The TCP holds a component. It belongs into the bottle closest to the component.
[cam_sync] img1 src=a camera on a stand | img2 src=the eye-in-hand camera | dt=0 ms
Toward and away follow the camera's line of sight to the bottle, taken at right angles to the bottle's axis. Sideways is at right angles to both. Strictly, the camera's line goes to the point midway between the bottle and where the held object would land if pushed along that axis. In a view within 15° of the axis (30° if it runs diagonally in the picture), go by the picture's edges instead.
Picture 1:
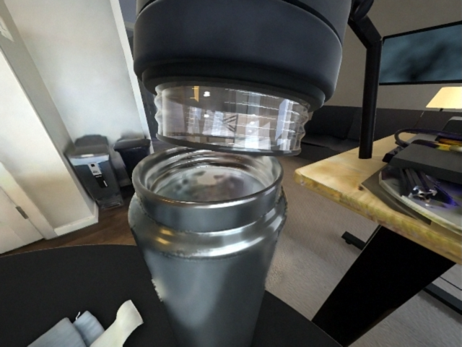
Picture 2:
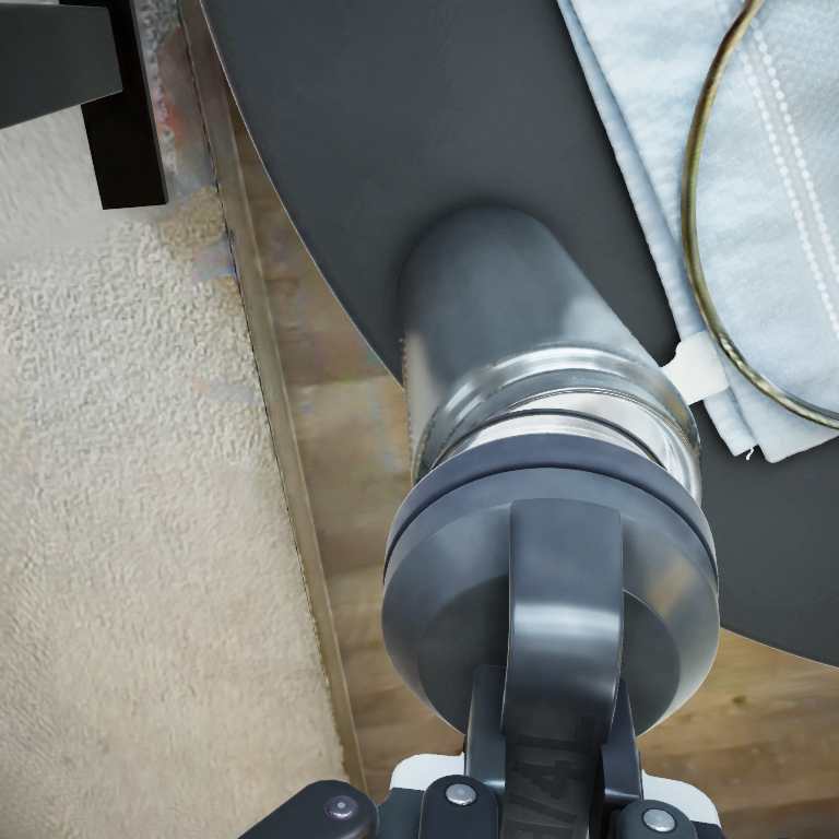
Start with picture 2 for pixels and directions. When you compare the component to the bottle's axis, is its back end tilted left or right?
left

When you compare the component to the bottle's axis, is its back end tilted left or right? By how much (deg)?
left, 12 degrees

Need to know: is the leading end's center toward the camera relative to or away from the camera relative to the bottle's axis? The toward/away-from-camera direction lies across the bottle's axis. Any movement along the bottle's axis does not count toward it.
toward

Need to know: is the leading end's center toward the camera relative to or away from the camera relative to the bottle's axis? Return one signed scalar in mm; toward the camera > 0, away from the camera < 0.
6.7

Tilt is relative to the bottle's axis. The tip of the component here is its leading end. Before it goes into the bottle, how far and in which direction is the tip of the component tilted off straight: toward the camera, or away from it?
3° toward the camera

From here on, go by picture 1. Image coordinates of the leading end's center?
(229, 143)

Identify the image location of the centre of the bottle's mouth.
(212, 160)

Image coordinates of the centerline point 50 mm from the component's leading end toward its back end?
(243, 21)

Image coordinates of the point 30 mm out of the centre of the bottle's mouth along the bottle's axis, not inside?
(210, 97)

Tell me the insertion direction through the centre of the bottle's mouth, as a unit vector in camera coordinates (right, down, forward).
[-0.03, 0.88, 0.47]

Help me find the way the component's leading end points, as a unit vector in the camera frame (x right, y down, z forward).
[-0.11, 0.95, 0.29]

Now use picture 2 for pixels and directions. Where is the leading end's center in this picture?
(546, 515)

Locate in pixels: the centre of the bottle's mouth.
(569, 510)

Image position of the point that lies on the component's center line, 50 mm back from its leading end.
(546, 651)

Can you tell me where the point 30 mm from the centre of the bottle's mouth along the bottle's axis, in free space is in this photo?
(594, 570)

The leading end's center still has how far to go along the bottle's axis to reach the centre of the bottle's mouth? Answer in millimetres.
9.3 mm

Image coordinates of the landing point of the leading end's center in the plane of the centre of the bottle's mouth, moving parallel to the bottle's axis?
(540, 498)

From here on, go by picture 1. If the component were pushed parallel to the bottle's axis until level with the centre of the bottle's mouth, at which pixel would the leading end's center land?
(229, 160)

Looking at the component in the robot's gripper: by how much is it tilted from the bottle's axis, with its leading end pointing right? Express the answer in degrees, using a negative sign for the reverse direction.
-5

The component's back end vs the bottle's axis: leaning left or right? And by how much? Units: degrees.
right, 5 degrees
